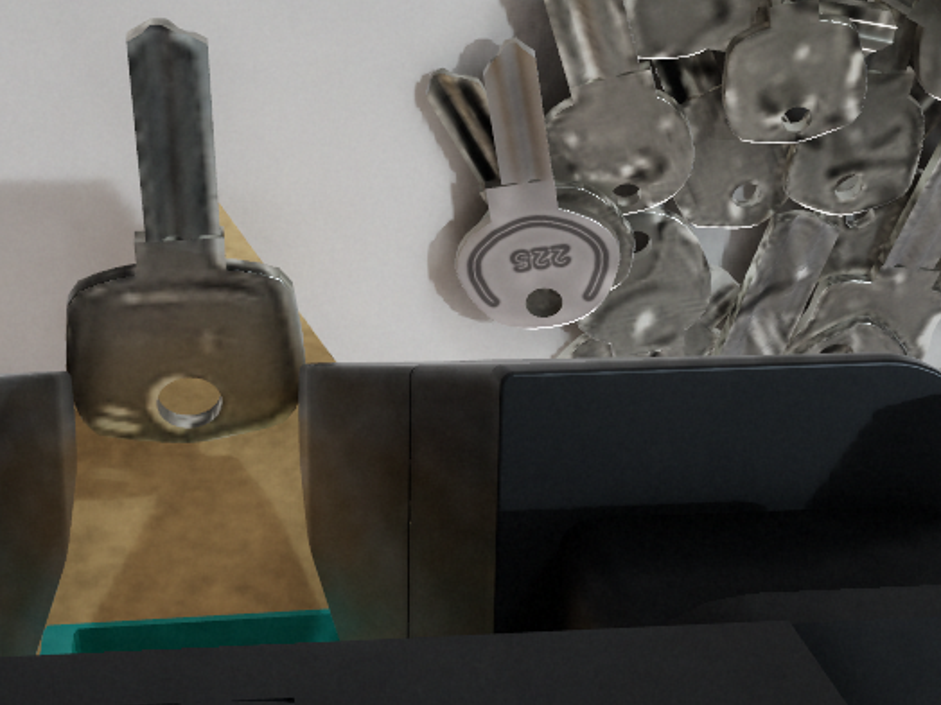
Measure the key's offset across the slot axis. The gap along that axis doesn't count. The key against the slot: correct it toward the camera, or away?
toward the camera
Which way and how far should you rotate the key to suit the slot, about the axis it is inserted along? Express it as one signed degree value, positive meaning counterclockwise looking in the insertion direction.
-2°
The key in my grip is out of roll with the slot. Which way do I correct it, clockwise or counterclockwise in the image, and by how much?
Clockwise, by 2°.
